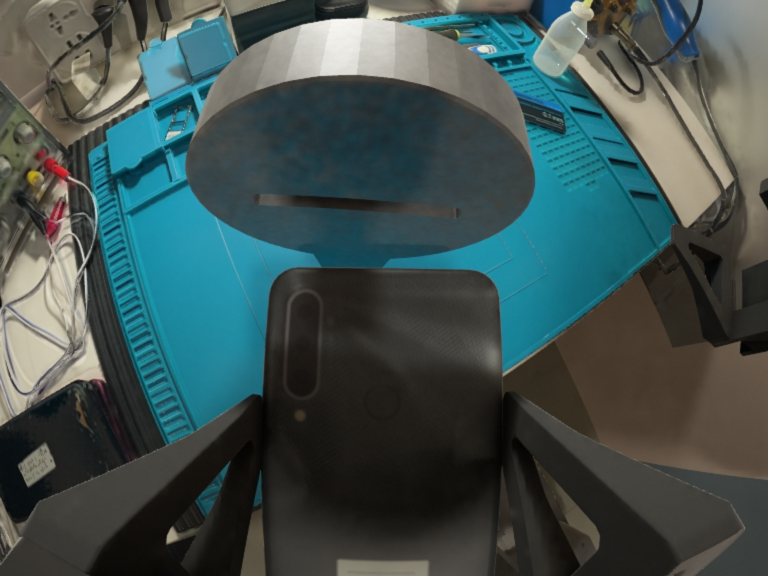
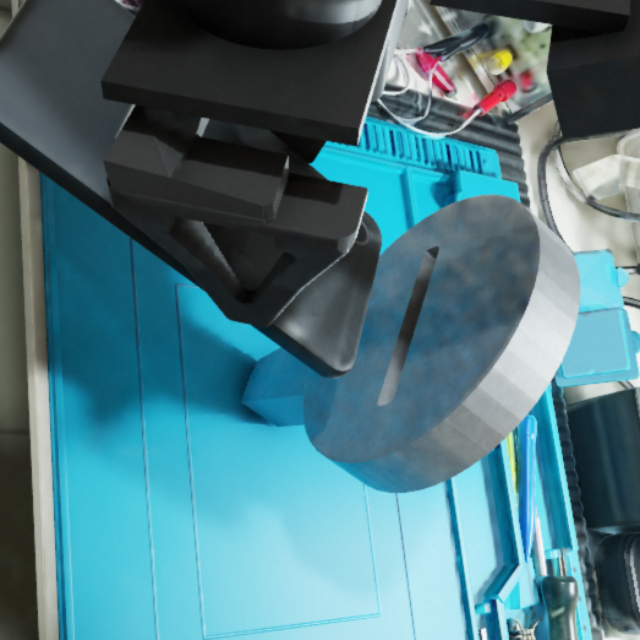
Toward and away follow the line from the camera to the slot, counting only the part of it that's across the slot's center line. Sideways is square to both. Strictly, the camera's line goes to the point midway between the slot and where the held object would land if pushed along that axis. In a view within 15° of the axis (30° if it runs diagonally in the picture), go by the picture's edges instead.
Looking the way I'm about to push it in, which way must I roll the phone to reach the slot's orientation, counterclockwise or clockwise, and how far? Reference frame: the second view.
Clockwise, 6.9°.
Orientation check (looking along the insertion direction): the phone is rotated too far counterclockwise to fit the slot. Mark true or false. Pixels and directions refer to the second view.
True
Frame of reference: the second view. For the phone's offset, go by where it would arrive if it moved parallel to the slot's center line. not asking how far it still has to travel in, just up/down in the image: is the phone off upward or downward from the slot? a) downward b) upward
a
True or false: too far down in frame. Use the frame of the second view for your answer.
True
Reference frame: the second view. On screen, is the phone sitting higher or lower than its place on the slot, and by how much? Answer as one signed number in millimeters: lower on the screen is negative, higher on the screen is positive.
-5.5 mm
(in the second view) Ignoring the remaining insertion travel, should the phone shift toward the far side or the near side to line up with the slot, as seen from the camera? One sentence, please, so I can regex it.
It should shift toward the far side.
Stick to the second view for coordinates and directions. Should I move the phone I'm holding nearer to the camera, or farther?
I should move it farther.
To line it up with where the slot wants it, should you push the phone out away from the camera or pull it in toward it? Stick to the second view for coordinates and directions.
Push out
